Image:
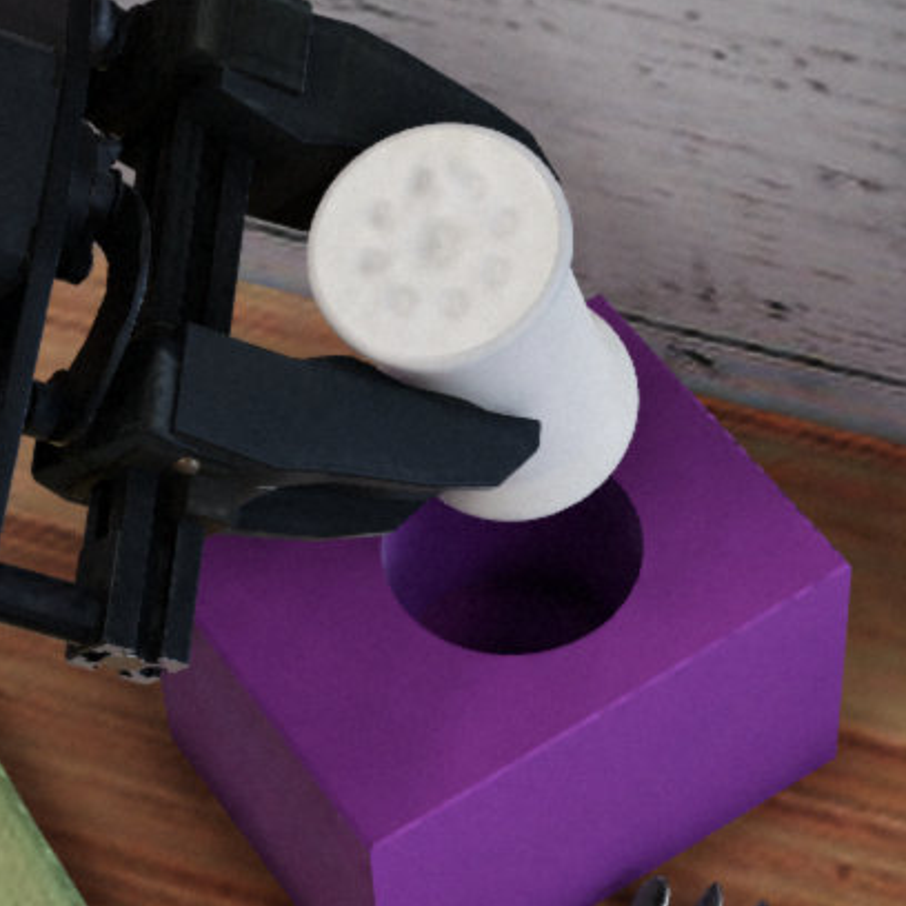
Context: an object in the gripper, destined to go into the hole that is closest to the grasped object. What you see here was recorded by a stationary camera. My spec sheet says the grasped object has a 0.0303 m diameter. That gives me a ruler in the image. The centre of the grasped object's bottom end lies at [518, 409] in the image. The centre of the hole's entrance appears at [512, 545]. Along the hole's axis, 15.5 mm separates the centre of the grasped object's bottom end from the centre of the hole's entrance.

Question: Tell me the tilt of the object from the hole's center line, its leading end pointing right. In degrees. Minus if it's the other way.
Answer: 10
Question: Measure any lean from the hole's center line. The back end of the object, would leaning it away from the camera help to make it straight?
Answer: Yes
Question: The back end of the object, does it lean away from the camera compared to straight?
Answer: No
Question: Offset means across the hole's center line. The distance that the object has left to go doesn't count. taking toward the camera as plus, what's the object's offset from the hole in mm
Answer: -10 mm
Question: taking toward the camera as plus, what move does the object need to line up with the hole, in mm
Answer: +10 mm
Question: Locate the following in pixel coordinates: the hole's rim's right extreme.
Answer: [643, 540]
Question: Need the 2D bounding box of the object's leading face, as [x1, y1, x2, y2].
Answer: [400, 297, 639, 524]
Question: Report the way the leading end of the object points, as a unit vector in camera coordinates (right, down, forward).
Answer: [0.22, 0.40, 0.89]
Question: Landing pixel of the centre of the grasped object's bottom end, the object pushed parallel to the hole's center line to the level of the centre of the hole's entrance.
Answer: [521, 483]
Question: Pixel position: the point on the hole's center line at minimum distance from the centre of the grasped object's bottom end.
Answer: [509, 472]
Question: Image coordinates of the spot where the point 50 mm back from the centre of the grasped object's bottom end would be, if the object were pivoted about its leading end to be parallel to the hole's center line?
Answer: [508, 141]
